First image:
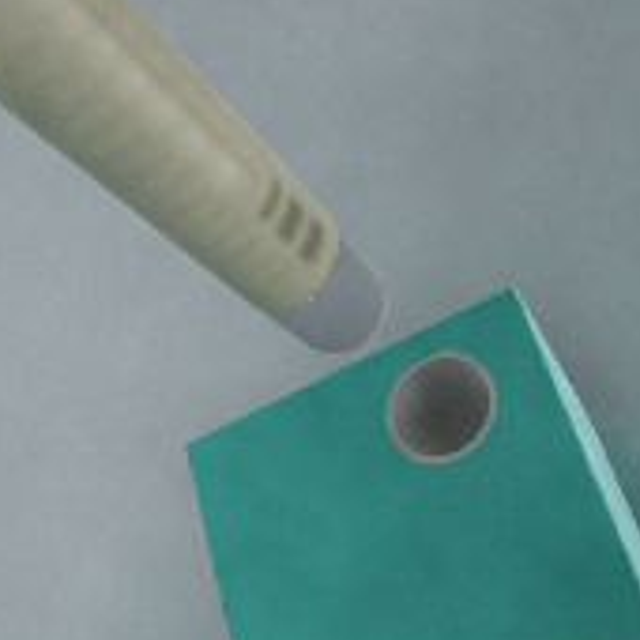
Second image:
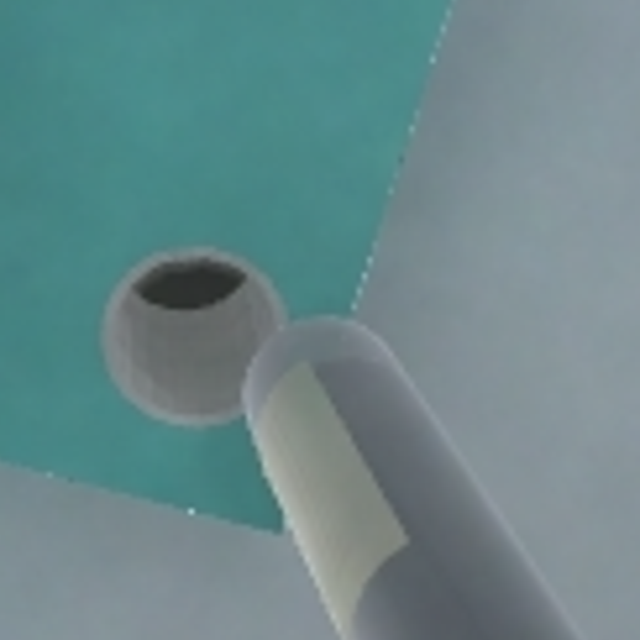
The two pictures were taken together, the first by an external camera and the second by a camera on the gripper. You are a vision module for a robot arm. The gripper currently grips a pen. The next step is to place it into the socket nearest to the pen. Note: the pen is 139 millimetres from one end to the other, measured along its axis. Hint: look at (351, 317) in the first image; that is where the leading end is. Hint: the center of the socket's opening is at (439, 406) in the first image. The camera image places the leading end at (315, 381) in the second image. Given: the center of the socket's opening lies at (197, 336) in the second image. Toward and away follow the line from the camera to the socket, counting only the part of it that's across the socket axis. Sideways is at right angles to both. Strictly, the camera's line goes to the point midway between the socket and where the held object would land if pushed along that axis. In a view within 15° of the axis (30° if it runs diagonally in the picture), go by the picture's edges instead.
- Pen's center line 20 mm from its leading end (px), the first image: (218, 194)
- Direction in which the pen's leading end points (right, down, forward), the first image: [0.36, 0.33, 0.87]
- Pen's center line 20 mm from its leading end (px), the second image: (371, 480)
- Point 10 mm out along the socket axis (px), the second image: (203, 385)
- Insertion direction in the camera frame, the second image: [-0.07, -0.37, 0.93]
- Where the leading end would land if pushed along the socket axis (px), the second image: (301, 324)
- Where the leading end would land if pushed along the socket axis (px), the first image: (399, 367)

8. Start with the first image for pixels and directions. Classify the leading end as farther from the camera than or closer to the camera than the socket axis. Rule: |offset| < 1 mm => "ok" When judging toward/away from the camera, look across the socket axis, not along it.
Farther

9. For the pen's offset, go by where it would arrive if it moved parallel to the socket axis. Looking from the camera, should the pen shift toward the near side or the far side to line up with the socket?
Near side

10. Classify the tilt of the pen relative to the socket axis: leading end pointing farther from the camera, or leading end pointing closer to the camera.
Closer

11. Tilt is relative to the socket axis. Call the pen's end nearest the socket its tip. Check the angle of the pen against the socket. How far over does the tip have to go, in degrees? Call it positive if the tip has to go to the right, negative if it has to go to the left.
-1.9°

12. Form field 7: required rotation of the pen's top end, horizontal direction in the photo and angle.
Right, 1.9°

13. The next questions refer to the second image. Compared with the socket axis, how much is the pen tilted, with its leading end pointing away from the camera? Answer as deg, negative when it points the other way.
1.5
